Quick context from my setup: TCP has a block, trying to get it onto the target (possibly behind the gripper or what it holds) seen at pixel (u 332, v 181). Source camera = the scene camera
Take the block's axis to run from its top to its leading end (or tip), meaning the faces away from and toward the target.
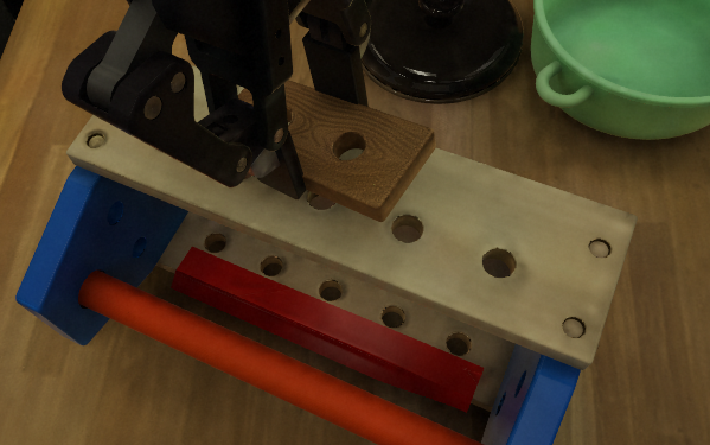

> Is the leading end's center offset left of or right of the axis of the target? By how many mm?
4.9 mm left
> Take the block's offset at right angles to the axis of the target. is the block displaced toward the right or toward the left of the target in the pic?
toward the left
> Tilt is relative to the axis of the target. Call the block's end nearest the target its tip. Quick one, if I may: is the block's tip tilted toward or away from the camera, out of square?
Toward
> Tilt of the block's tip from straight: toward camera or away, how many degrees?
Toward, 6°
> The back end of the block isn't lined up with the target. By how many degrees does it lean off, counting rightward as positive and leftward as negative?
-11°
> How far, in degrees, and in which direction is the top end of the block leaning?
11° to the left
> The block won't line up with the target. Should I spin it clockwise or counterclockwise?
Spin it 9° counterclockwise.
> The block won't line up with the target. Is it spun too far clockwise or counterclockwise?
It's spun 9° too far clockwise.
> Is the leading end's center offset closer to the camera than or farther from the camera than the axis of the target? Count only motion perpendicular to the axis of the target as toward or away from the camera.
farther
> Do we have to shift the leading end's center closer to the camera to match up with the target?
yes
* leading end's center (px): (318, 148)
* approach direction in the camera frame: [0.08, 0.41, 0.91]
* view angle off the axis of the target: 32°
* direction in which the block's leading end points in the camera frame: [0.27, 0.48, 0.83]
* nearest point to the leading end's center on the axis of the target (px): (330, 151)
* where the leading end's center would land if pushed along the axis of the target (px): (321, 178)
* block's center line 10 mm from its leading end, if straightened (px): (317, 133)
